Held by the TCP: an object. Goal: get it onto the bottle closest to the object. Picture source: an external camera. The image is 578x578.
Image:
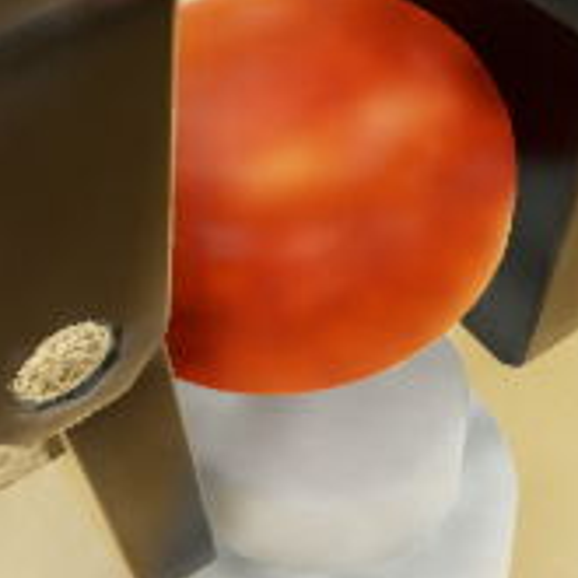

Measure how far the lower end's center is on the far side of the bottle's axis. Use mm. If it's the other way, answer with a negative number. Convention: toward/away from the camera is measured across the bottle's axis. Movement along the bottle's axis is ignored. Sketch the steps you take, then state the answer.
Lower end at [273, 209], bottle at [312, 381]
Gap along the axis ≈ 13.6 mm
Pushed straight on, it lands at [281, 335]
Its miss has a component of 47.2 px farther from the camera
Scale that way ≈ 10.08 px/mm
Offset = 47.2 / 10.08 = 4.7 mm
So: 4.7

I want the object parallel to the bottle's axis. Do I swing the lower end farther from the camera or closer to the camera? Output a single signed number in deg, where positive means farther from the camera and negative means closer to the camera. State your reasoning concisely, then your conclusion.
If it were straight, the object would be seen about 47° from end-on
It's seen about 37° from end-on
Its rear end leans 47 - 37 = 10° closer to the camera, so its lower end points farther from the camera
So: -10

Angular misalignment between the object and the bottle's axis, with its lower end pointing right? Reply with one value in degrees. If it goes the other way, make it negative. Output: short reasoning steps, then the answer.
Lower end at [273, 209]
10 mm back along its center line: [266, 111]
If it were straight, that would be at [265, 92]
The difference has a component of 0.3 px right
At about 16.71 px/mm, that's 0.3 / 16.71 = 0.0 mm
Its rear end leans asin(0.0 / 10) = 0° that way
So: 0

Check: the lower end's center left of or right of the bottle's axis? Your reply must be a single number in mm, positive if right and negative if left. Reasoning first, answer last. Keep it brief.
Lower end at [273, 209], bottle at [312, 381]
Gap along the axis ≈ 13.6 mm
Pushed straight on, it lands at [281, 335]
Its miss has a component of 28.6 px left
Scale that way ≈ 13.47 px/mm
Offset = 28.6 / 13.47 = 2.1 mm
So: -2.1

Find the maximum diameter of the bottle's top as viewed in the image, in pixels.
305 px

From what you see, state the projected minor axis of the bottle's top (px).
232 px

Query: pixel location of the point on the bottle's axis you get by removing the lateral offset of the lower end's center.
[308, 255]
